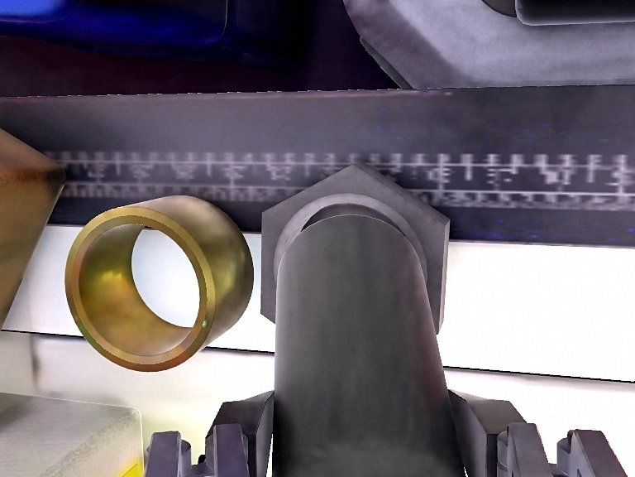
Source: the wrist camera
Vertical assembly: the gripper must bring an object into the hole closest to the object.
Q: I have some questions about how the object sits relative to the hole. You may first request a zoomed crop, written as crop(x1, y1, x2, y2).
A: crop(100, 87, 490, 477)
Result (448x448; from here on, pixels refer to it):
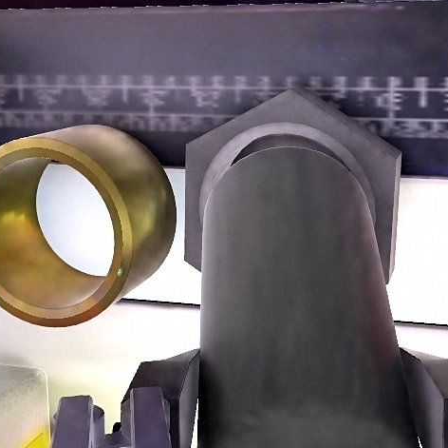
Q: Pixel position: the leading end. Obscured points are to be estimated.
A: [286, 219]
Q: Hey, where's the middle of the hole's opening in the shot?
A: [284, 212]
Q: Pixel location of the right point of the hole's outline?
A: [364, 218]
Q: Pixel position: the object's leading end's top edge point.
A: [288, 144]
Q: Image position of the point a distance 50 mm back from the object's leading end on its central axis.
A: [293, 298]
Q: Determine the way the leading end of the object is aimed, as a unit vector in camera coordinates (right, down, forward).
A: [-0.01, -0.45, 0.89]
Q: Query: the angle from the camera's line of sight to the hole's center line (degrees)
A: 19°
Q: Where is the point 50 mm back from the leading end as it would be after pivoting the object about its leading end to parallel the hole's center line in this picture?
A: [248, 254]
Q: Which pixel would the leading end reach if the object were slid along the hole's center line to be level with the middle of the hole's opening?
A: [294, 211]
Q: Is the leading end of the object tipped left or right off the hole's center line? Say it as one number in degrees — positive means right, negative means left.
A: -16
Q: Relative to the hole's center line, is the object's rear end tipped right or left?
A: right
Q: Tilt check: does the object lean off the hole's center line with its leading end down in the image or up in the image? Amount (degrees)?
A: up, 17°
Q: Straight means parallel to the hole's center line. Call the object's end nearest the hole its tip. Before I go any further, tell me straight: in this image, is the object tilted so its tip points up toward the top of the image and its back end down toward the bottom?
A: Yes
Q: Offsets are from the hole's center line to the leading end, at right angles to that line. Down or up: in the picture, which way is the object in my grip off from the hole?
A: up
